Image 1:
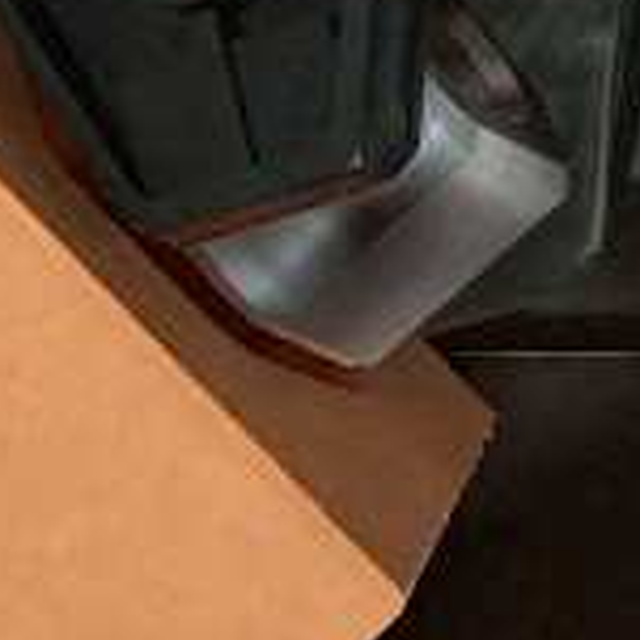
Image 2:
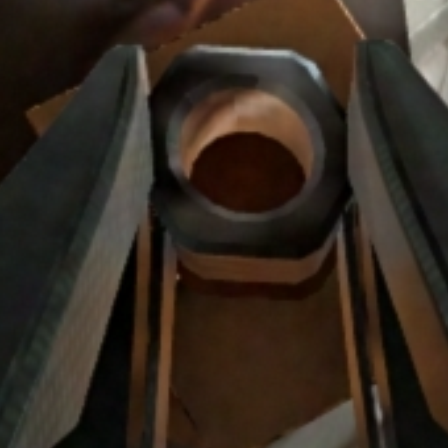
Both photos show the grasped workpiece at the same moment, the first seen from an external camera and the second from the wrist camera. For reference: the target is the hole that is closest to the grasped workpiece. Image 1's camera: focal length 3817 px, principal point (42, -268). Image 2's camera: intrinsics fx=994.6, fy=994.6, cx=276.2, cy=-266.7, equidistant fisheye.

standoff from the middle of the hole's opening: 1 mm
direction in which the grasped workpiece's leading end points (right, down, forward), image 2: [-0.01, 0.66, 0.75]
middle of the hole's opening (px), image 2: (249, 195)
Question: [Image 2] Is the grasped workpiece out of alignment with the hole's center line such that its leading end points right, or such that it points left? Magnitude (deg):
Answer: 0°
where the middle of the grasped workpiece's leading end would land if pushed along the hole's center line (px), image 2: (248, 191)
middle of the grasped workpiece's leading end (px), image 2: (248, 189)
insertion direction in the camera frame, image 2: [-0.01, 0.62, 0.79]
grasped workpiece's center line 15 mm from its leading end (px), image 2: (245, 147)
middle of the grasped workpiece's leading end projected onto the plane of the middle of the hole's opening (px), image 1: (194, 222)
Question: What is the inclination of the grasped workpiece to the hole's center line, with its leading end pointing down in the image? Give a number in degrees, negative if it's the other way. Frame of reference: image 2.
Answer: +3
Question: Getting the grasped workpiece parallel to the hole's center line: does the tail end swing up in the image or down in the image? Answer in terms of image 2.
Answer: down
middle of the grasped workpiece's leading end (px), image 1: (209, 207)
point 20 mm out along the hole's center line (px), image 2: (247, 151)
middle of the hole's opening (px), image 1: (189, 216)
